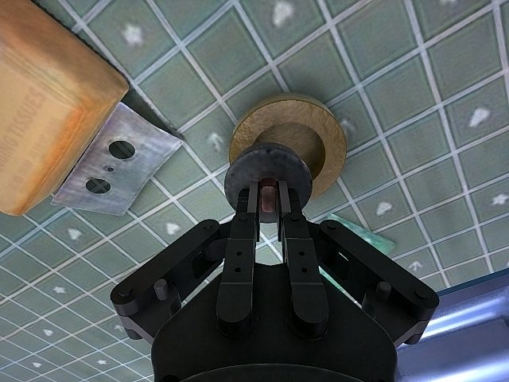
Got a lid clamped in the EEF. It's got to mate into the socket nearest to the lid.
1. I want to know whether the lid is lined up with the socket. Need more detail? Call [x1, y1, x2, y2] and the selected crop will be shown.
[180, 50, 400, 270]
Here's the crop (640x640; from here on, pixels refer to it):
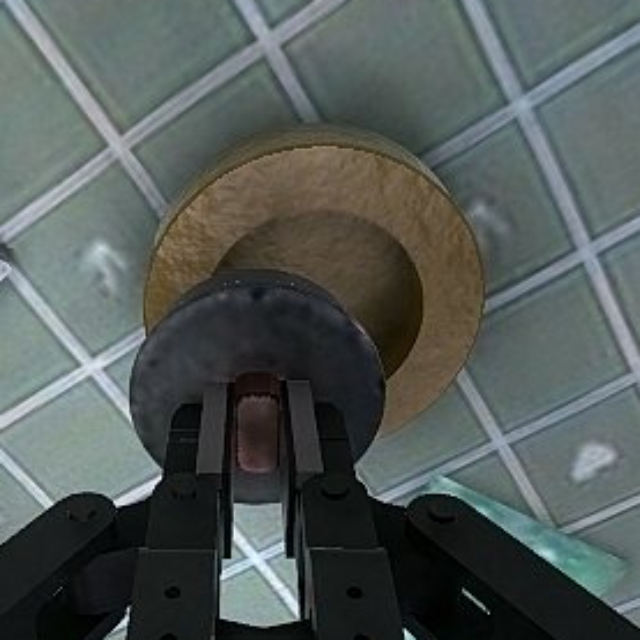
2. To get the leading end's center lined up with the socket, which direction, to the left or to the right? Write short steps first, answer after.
Leading end at (255, 369), socket at (312, 316)
Gap along the axis ≈ 27.3 mm
Pushed straight in, it lands at (253, 321)
Its miss has a component of 59.6 px to the left
Scale that way ≈ 3.56 px/mm
Offset = 59.6 / 3.56 = 16.7 mm
Answer: right
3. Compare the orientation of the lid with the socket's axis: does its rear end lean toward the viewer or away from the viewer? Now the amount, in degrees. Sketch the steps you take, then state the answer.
If it were straight, the lid would be seen about 30° from end-on
It's seen about 30° from end-on
Its rear end leans 30 - 30 = 0°
Answer: 0°
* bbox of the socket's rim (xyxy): [203, 209, 423, 409]
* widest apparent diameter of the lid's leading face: 217 px
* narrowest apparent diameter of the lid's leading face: 189 px
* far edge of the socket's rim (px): (321, 408)
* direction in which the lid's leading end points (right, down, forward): [0.02, -0.54, 0.84]
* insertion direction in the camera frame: [0.01, -0.54, 0.84]
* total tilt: 0°
